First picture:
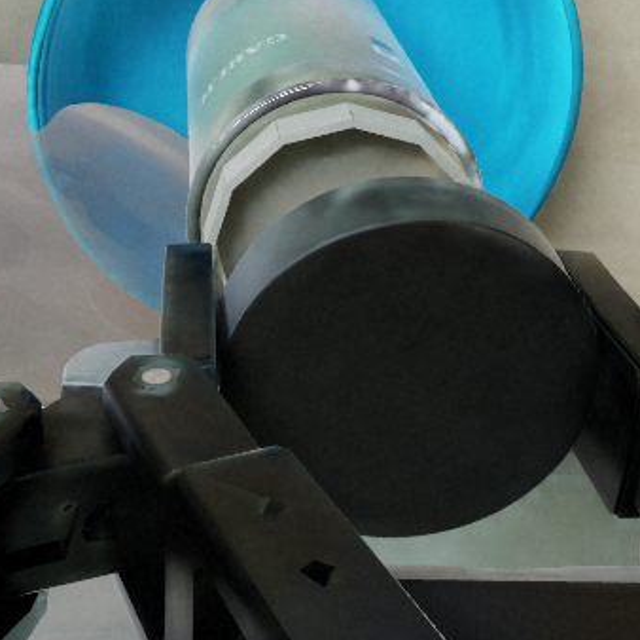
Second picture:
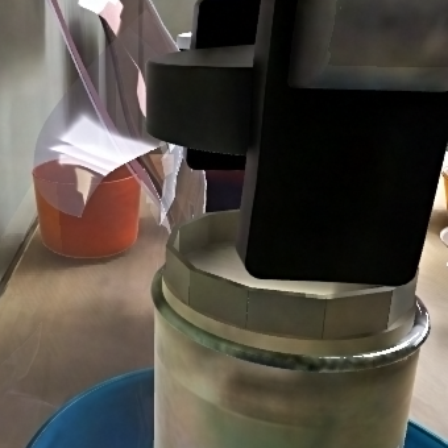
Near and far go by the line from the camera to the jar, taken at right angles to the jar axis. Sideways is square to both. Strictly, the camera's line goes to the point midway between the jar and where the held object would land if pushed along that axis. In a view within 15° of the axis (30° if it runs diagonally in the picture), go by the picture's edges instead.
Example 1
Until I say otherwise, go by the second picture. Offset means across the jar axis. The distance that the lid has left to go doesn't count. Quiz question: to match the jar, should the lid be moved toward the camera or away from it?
Away from it

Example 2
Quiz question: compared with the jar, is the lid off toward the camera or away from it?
Toward it
